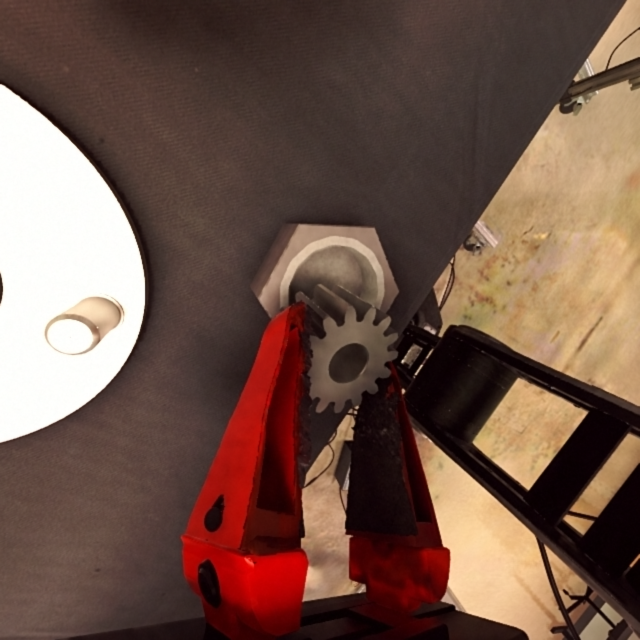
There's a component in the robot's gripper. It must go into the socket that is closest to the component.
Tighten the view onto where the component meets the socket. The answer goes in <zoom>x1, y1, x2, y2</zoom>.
<zoom>140, 190, 390, 440</zoom>
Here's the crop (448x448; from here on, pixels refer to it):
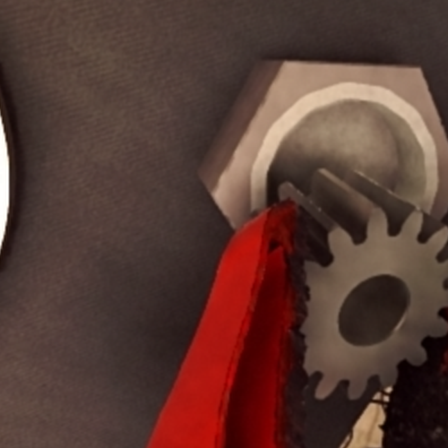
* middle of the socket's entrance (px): (350, 188)
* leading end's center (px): (321, 255)
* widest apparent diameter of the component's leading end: 184 px
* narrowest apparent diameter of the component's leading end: 148 px
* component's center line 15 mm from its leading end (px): (351, 286)
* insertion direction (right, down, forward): [-0.35, -0.30, 0.89]
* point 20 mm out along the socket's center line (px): (387, 209)
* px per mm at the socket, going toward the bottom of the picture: 3.9
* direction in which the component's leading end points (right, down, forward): [-0.41, -0.39, 0.83]
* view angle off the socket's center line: 27°

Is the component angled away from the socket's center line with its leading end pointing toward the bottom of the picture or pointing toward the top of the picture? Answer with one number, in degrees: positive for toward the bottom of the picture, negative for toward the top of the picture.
-6

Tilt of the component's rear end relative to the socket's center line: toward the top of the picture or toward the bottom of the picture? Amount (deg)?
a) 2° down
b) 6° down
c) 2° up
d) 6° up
b

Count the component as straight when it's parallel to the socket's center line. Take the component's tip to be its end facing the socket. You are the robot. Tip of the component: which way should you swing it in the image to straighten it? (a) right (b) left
a

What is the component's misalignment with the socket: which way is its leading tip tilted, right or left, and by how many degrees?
Left, 4 degrees

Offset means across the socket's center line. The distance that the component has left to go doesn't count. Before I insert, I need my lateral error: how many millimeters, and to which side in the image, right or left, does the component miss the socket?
11.3 mm, left

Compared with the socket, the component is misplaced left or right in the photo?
Left

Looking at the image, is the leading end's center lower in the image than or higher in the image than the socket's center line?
lower

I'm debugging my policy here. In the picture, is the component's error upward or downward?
Downward
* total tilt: 7°
